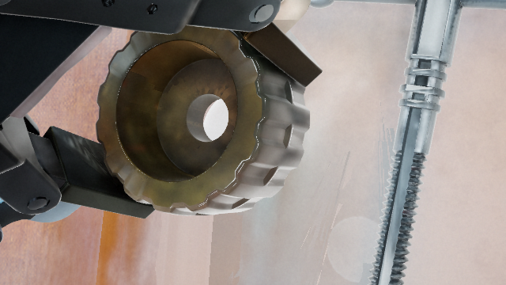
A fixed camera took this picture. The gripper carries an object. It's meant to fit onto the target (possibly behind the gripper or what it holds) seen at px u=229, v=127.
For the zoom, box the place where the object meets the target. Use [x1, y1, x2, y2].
[100, 0, 370, 270]
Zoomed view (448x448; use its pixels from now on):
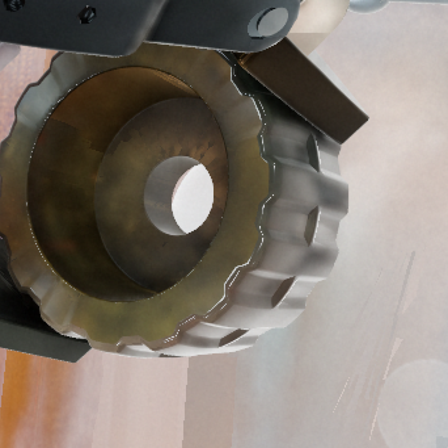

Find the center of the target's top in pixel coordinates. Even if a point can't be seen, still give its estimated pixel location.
(215, 212)

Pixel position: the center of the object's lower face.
(206, 201)

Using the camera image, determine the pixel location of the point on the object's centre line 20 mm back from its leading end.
(156, 190)

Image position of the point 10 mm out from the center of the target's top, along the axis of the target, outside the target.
(193, 204)

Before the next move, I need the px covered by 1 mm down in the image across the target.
4.7

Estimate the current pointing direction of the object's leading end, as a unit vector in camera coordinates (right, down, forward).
[0.41, 0.06, 0.91]

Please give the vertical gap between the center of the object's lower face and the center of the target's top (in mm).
9.1

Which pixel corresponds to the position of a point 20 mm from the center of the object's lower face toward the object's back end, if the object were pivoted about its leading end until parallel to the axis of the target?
(158, 183)

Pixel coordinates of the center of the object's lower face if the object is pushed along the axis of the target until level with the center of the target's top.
(225, 208)

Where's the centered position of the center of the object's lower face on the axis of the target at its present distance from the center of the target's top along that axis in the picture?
(196, 205)

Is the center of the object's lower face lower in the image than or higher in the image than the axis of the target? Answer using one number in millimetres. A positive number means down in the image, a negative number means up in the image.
-1.5

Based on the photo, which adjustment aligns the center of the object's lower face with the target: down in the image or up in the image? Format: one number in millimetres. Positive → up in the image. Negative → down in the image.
-1.5

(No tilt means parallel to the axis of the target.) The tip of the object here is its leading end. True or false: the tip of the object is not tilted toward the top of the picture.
False

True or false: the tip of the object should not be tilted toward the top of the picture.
True

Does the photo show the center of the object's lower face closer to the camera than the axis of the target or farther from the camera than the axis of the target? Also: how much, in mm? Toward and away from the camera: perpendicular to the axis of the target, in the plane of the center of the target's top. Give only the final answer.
2.1 mm closer

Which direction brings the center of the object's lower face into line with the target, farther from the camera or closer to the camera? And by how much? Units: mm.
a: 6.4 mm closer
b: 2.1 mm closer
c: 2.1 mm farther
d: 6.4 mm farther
c
